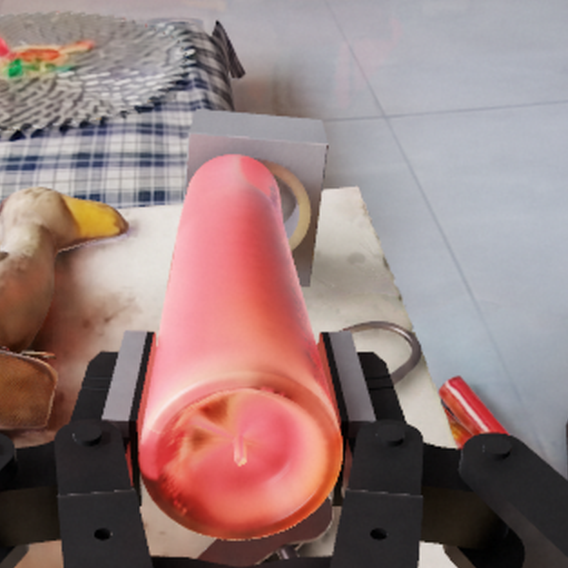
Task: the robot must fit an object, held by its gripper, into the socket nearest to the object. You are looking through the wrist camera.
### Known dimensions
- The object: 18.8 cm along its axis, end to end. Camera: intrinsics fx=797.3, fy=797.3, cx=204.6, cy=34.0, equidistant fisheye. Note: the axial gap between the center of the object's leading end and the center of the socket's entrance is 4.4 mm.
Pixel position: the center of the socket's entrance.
(251, 213)
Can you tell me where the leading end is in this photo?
(233, 198)
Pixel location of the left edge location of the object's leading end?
(187, 194)
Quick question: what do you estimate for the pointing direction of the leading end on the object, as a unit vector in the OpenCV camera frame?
[0.02, -0.05, 1.00]
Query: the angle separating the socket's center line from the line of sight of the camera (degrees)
22°
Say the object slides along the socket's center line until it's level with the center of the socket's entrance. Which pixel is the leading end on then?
(233, 194)
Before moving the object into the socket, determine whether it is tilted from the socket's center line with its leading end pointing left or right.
left
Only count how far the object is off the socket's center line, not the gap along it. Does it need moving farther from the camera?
Yes.
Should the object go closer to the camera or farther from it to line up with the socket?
Farther
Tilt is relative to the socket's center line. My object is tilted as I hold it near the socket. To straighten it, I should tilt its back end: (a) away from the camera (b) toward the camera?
a
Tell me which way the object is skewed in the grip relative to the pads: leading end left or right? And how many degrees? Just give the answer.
left, 1°
